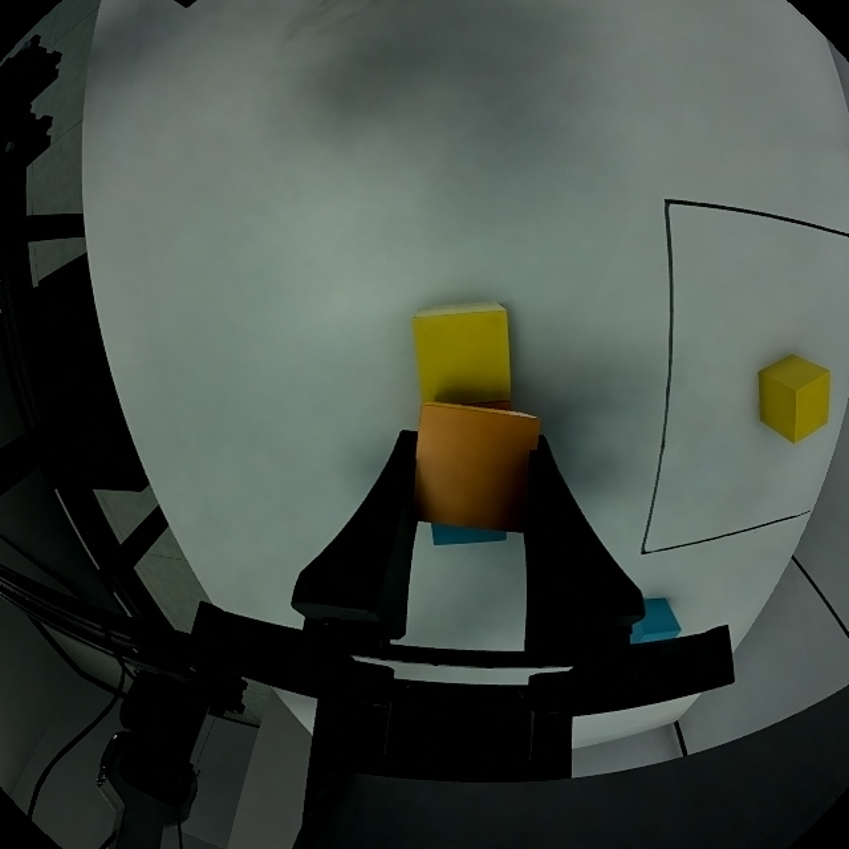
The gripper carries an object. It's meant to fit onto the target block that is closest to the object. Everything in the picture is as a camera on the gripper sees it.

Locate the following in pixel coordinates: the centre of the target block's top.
(469,444)
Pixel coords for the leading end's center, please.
(470,452)
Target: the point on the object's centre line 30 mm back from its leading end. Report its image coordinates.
(473,465)
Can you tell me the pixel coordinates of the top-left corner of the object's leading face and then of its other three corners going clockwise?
(429,401), (521,412), (508,502), (419,491)
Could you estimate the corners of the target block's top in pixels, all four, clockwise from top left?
(421,407), (511,400), (512,478), (430,484)
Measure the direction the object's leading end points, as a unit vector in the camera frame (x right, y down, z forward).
[0.08, -0.08, 0.99]
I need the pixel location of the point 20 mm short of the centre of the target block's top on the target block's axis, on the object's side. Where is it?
(471,466)
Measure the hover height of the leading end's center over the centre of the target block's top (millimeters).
12.8 mm
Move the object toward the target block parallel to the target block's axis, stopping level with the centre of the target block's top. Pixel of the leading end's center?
(468,439)
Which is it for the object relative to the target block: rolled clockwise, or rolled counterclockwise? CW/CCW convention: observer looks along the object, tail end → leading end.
Clockwise
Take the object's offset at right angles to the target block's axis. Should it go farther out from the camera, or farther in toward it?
Farther out from the camera, 2.6 mm.
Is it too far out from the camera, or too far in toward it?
Too far in toward the camera, 2.6 mm.
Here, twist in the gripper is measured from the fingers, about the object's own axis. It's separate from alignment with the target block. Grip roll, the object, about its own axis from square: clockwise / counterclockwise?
Clockwise
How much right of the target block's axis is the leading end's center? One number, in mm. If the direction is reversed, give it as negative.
-0.2
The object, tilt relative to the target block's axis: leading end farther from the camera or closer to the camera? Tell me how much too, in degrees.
Farther, 19°
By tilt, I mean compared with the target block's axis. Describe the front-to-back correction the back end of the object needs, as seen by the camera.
Leaning away from the camera
